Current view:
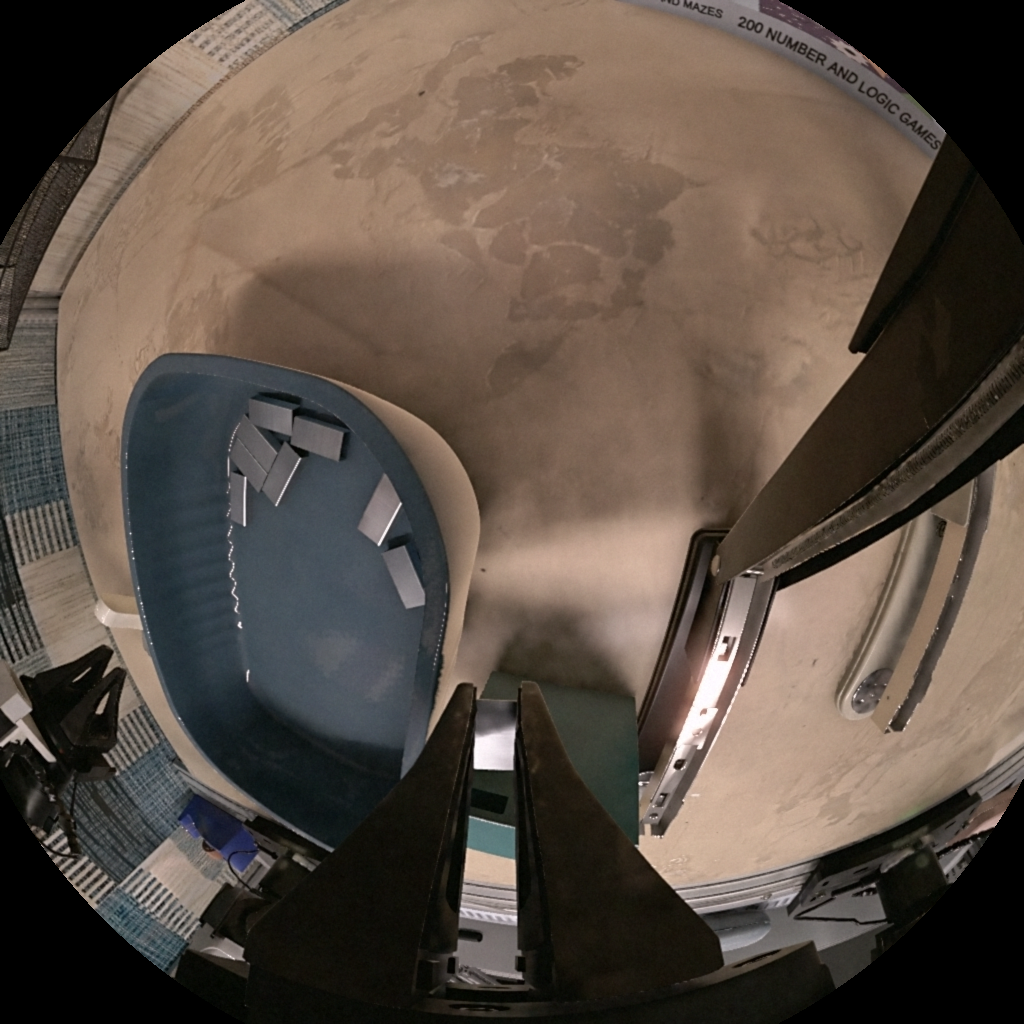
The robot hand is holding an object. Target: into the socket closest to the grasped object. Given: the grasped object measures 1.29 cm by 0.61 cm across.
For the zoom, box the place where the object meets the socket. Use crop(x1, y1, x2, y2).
crop(400, 660, 590, 850)
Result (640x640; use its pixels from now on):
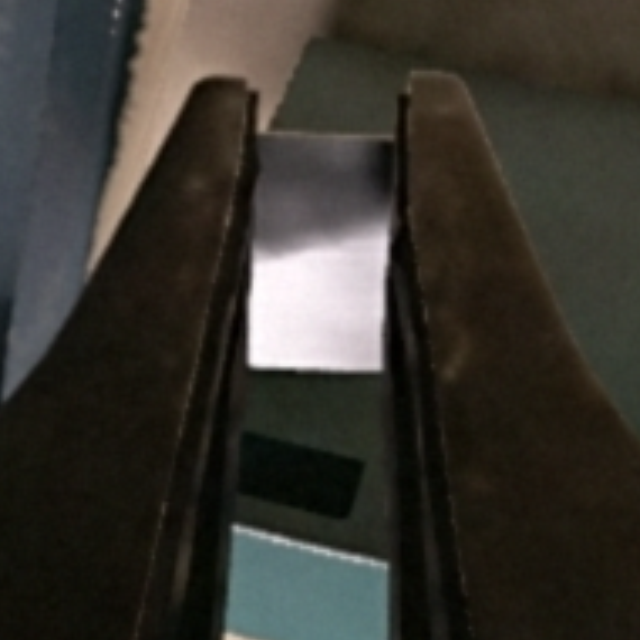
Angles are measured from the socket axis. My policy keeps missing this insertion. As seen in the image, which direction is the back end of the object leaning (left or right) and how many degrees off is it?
Left, 4 degrees
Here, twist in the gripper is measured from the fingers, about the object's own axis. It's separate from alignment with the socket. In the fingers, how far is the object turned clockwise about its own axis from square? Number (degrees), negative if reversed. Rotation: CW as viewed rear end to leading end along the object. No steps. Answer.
-1
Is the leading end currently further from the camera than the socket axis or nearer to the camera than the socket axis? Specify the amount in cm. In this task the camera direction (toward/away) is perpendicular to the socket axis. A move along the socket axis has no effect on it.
Further, 0.36 cm
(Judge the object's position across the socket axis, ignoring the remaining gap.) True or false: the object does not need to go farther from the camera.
True
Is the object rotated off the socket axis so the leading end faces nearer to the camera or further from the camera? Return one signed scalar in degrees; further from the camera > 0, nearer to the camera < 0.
-5
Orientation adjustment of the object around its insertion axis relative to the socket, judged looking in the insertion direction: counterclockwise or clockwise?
clockwise
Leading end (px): (320, 344)
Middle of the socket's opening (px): (282, 472)
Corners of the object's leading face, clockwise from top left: (248, 317), (393, 322), (396, 370), (244, 364)
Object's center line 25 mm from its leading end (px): (331, 128)
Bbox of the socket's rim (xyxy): [196, 423, 366, 521]
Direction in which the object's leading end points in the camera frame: [-0.05, 0.98, 0.18]
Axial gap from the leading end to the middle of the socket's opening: 1.69 cm
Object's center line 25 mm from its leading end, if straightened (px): (348, 148)
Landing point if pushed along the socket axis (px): (305, 445)
